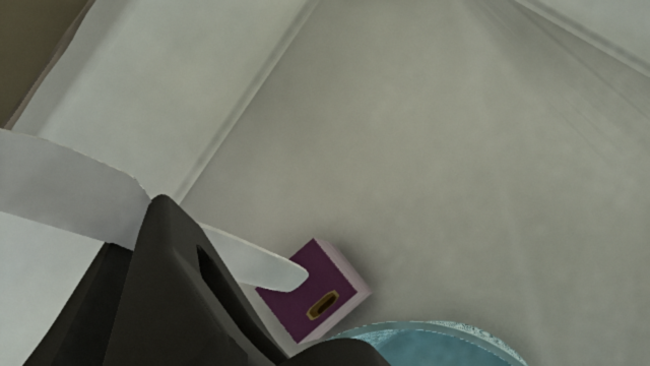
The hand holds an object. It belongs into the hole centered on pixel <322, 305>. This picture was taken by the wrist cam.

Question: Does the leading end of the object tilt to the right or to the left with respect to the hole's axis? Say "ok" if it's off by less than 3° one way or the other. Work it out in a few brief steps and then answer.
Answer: Leading end at (299, 282)
50 mm back along its center line: (228, 255)
If it were straight, that would be at (249, 280)
The difference has a component of 22.7 px to the left
At about 3.64 px/mm, that's 22.7 / 3.64 = 6.2 mm
Its back end leans asin(6.2 / 50) = 7° that way, so its leading end points to the right
Final answer: Right

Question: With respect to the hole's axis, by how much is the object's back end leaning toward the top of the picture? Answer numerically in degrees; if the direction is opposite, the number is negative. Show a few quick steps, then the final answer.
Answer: Leading end at (299, 282)
50 mm back along its center line: (228, 255)
If it were straight, that would be at (249, 280)
The difference has a component of 25.2 px toward the top of the picture
At about 3.87 px/mm, that's 25.2 / 3.87 = 6.5 mm
Its back end leans asin(6.5 / 50) = 7° that way, so its leading end points toward the bottom of the picture
Final answer: 7

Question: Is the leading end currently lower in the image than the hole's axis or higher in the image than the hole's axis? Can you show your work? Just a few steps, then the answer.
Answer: Leading end at (299, 282), hole at (322, 305)
Gap along the axis ≈ 32.7 mm
Pushed straight in, it lands at (322, 282)
Its miss has a component of 22.4 px toward the top of the picture
Scale that way ≈ 2.78 px/mm
Offset = 22.4 / 2.78 = 8.1 mm
Final answer: Higher
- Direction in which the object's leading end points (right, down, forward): [0.34, 0.26, 0.90]
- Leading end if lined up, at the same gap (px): (299, 307)
